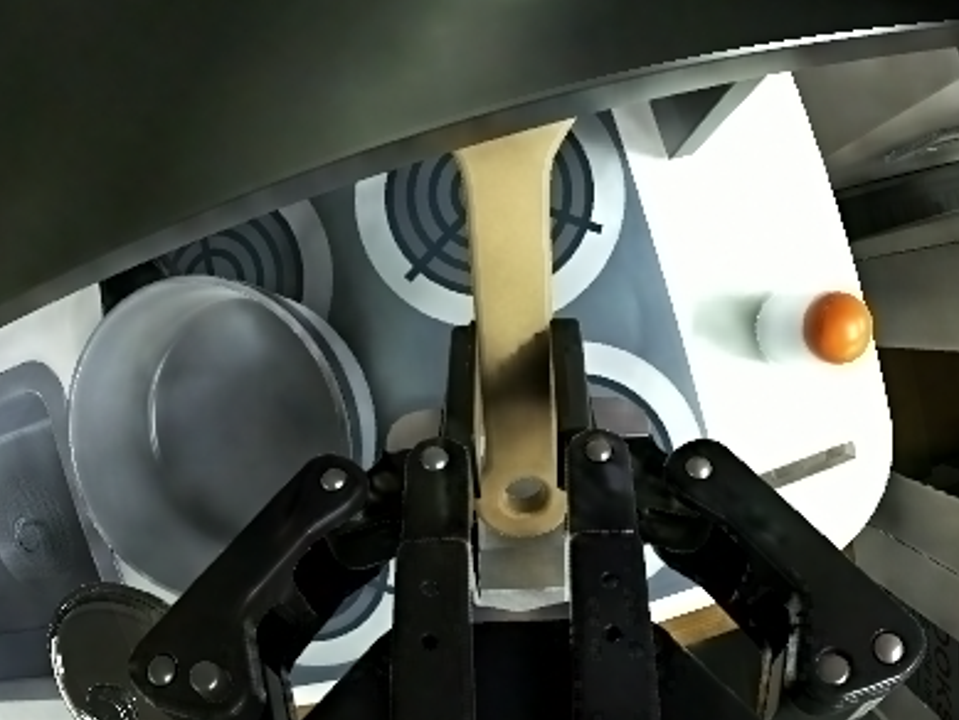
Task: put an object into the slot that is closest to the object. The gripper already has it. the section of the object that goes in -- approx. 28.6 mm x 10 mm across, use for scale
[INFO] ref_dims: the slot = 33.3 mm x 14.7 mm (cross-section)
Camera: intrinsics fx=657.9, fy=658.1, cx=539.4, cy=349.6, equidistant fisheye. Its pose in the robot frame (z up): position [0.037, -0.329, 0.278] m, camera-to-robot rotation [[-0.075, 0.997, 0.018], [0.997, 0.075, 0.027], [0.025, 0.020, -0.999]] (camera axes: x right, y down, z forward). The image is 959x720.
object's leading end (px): [526, 529]
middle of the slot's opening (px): [532, 528]
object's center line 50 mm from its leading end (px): [515, 369]
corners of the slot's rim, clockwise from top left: [475, 513], [586, 508], [591, 544], [474, 549]
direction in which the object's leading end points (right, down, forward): [0.04, 0.92, 0.38]
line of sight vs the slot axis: 45°
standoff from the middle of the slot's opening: 2.7 mm
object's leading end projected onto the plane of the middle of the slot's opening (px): [526, 535]
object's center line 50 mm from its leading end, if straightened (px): [518, 382]
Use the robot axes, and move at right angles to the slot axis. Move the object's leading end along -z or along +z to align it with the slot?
-z
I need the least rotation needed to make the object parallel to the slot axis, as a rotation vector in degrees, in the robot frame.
[-1, 8, -1]
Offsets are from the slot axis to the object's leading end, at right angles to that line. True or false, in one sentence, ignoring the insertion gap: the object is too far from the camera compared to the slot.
False, it is not too far from the camera.
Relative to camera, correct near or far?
Far
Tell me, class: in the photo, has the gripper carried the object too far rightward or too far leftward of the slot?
It has carried it too far leftward.
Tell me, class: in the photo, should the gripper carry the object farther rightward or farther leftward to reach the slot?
It should carry it farther rightward.
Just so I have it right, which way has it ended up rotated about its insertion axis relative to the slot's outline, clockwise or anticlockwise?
Anticlockwise
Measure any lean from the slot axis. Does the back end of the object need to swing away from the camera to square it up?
No
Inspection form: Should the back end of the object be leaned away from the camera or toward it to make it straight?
The back end should be leaned 8° toward the camera.
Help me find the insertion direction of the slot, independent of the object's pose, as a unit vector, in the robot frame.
[0.87, 0.10, -0.48]
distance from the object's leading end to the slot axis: 3.1 mm
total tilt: 8°
